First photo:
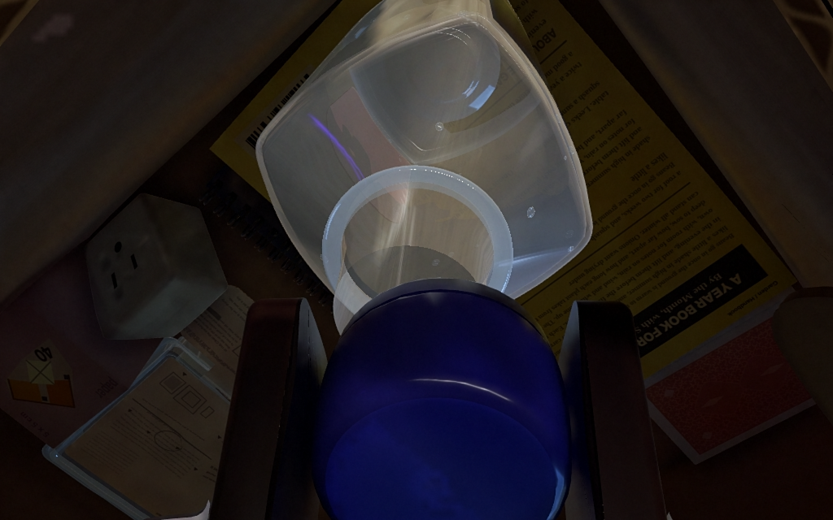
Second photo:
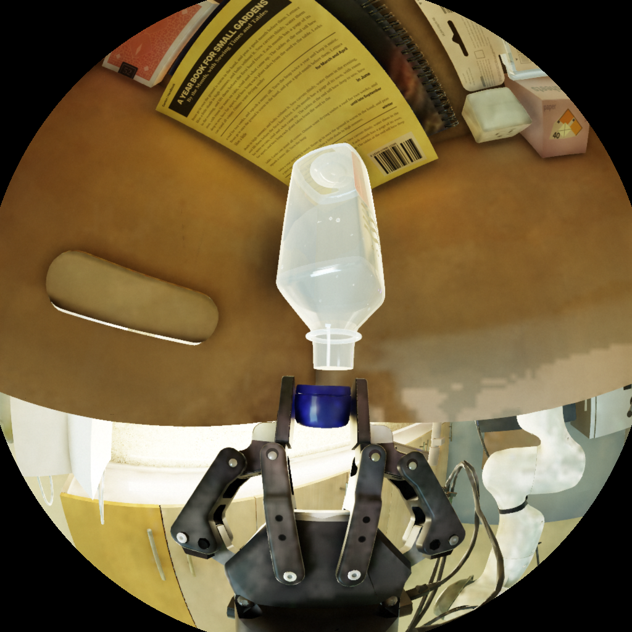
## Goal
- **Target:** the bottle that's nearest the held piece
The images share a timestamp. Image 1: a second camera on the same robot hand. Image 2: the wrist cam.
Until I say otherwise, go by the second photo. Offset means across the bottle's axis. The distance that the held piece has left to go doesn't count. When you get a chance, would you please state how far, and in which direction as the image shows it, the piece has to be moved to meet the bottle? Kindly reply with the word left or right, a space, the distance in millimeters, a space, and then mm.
right 5 mm
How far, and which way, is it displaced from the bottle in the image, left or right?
5 mm left
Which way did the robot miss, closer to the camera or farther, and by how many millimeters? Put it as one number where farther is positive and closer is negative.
-3 mm
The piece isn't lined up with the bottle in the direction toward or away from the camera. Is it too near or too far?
Too near
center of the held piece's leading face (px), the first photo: [443, 369]
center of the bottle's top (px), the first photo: [408, 314]
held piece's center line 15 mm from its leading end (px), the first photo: [441, 444]
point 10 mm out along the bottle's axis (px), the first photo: [403, 353]
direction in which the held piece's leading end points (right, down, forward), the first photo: [0.05, -0.45, 0.89]
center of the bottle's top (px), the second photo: [333, 368]
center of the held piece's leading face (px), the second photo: [323, 385]
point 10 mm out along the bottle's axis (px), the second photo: [332, 385]
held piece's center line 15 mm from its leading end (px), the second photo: [322, 412]
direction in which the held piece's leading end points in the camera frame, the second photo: [0.04, -0.95, 0.30]
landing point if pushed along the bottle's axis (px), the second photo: [324, 367]
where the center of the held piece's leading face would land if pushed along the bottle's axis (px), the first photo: [445, 329]
